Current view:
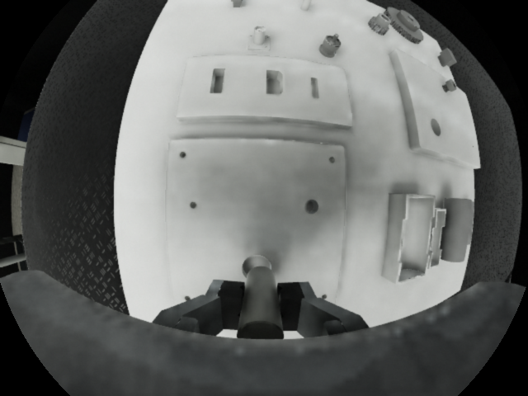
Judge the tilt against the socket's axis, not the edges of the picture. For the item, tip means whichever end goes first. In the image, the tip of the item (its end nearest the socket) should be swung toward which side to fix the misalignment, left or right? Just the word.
left

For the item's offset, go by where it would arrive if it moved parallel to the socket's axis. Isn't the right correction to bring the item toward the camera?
Yes

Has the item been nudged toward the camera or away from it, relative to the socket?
Away from it

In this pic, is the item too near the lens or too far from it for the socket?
Too far

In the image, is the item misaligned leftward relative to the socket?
No
